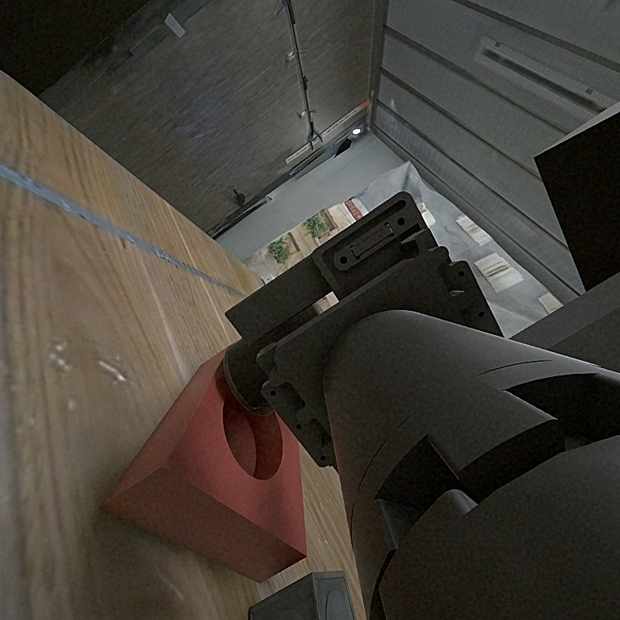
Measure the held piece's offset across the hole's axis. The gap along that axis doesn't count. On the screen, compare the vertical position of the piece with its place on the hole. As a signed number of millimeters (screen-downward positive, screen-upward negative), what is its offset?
-40.8 mm
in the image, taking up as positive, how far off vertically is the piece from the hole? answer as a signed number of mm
+40.8 mm
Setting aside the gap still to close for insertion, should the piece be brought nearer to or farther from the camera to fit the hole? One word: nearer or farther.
nearer
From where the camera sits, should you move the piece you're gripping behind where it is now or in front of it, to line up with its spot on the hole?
In front
